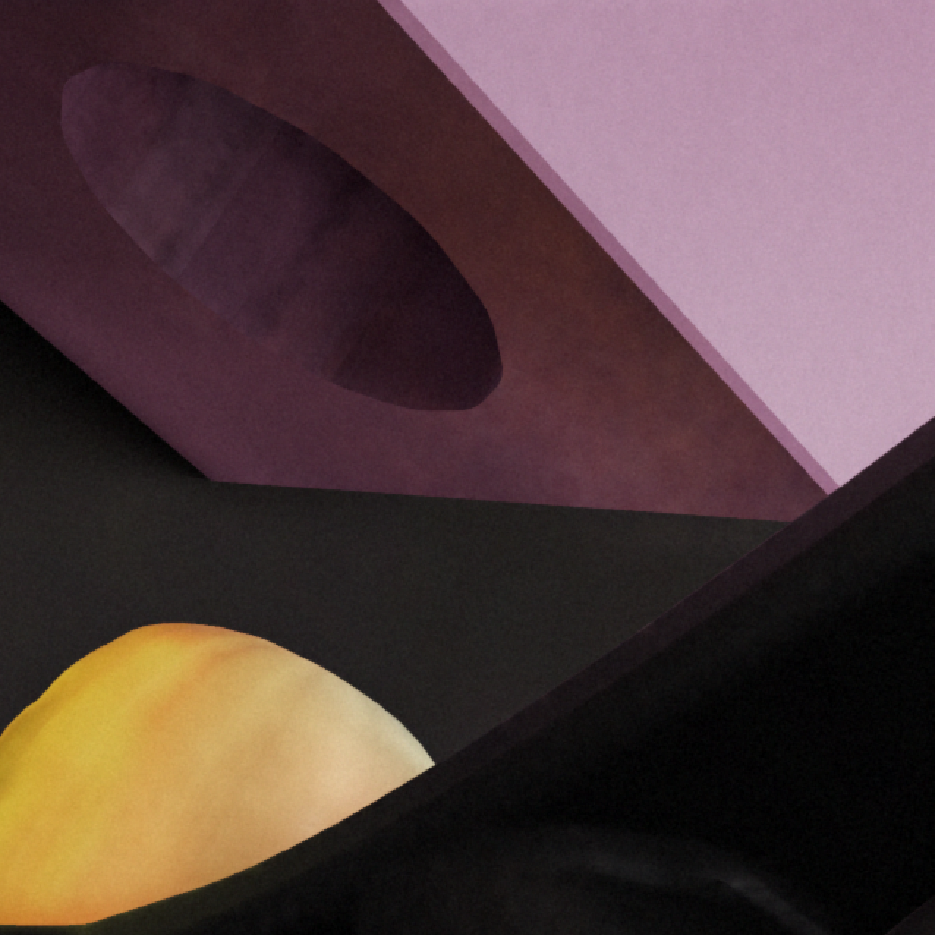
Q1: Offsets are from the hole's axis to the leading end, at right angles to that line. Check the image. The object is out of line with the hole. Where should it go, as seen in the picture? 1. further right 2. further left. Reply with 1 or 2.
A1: 2

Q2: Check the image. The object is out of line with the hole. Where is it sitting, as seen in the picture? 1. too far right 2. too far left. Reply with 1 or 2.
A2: 1

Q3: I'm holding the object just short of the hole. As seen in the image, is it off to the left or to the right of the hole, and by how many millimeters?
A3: To the right, 19 mm

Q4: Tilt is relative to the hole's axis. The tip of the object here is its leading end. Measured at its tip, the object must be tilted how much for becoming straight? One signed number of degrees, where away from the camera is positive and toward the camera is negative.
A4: +3°

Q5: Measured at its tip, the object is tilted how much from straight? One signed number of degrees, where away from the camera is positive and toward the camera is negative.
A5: -3°

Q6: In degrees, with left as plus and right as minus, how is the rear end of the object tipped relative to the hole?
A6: -3°

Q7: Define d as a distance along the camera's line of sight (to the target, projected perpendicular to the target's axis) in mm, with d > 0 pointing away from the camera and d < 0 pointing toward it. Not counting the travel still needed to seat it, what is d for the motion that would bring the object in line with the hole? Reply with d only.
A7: 5

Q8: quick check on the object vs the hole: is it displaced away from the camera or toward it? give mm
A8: toward the camera, 5 mm

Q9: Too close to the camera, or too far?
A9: Too close.
